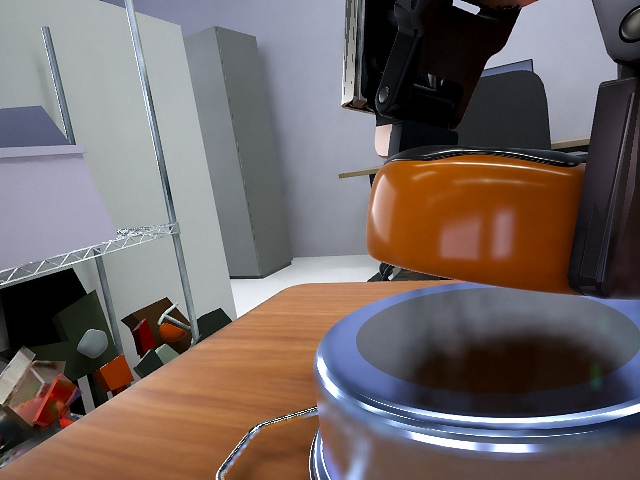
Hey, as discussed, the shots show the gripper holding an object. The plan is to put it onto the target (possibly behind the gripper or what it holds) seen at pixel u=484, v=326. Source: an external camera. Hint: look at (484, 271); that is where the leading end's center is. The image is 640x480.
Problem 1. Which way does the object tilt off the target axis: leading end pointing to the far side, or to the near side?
near side

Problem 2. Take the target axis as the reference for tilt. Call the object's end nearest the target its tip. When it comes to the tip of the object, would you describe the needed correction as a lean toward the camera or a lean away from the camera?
Away

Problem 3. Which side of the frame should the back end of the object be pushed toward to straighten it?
Left

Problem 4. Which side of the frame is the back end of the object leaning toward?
Right

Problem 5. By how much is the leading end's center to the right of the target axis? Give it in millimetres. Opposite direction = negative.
1
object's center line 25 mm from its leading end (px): (498, 169)
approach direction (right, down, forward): [0.15, 0.97, 0.17]
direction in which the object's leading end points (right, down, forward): [-0.12, 0.99, 0.08]
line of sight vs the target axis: 68°
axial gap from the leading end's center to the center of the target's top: 15 mm
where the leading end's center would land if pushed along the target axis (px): (489, 328)
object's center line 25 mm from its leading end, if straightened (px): (474, 169)
